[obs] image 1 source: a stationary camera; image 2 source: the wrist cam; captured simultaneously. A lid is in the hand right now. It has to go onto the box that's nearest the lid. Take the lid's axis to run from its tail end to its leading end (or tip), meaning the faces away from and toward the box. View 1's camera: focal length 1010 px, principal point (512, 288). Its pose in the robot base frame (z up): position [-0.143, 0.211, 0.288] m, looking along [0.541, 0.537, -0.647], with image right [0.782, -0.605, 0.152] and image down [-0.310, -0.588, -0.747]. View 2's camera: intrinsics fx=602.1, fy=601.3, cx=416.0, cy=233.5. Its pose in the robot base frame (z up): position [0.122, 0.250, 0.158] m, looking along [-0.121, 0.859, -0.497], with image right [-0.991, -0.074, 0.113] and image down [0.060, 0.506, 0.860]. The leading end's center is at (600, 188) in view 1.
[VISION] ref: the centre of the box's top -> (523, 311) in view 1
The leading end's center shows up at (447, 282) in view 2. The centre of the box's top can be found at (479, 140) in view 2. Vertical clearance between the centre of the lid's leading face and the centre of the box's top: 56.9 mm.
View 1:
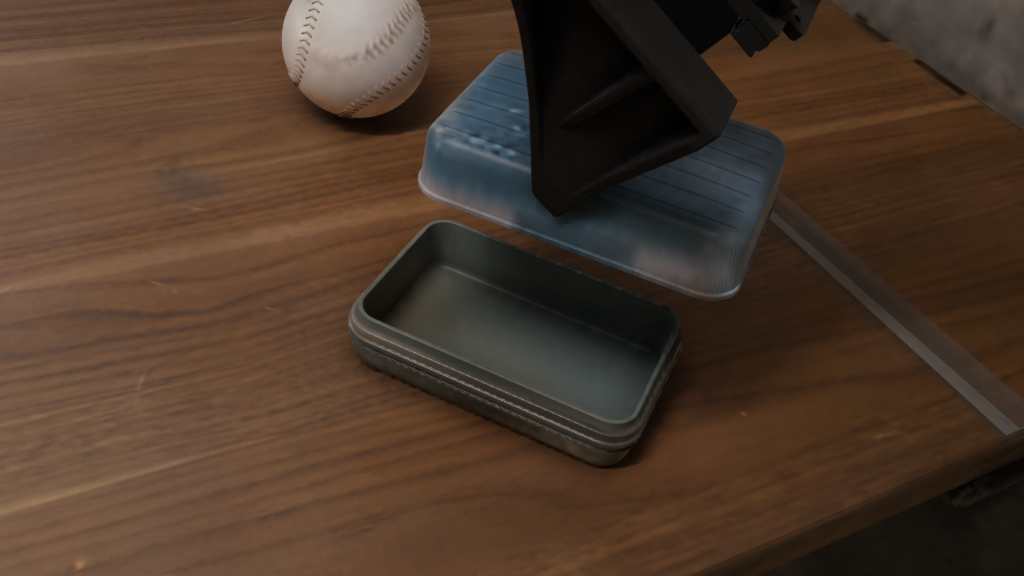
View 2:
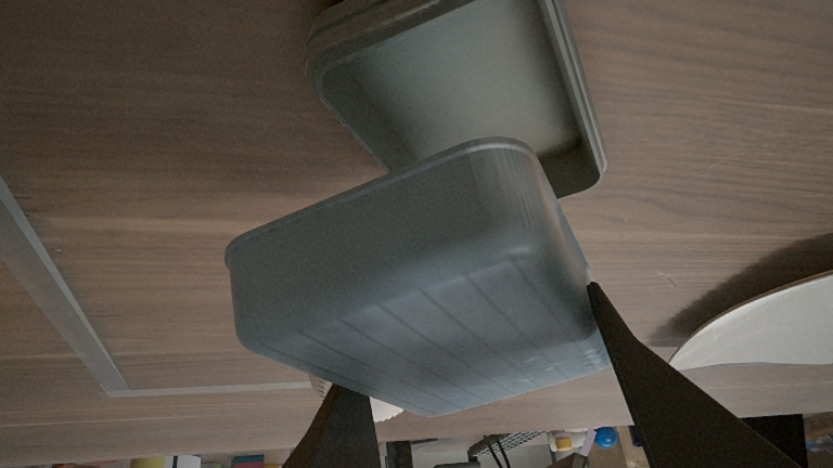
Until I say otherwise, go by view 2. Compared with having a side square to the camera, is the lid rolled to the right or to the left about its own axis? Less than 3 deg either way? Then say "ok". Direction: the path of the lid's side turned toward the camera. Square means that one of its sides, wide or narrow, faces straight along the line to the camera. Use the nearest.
left

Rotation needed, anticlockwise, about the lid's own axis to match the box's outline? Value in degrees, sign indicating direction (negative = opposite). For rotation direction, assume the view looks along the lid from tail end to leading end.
0

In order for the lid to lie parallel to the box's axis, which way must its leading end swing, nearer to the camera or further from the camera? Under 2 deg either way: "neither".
neither

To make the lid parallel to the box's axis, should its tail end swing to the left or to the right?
left

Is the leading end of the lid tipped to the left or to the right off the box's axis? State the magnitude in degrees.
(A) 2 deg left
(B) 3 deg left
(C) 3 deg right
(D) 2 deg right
B

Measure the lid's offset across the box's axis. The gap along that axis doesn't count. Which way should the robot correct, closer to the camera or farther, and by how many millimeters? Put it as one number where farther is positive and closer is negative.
+10.1 mm

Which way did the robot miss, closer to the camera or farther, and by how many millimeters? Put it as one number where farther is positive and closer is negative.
-10.1 mm

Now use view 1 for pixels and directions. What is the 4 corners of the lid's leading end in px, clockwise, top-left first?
(497, 89), (783, 186), (730, 311), (404, 190)

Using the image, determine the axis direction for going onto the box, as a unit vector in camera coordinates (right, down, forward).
[-0.15, 0.75, 0.65]

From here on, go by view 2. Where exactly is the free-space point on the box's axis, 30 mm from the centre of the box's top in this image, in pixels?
(494, 211)

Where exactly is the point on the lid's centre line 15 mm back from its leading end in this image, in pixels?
(457, 329)

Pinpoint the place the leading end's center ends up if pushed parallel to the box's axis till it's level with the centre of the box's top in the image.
(424, 132)

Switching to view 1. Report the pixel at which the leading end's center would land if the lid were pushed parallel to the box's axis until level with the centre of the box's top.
(571, 303)

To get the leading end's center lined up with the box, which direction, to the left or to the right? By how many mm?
17.6 mm left

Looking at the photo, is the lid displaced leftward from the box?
No
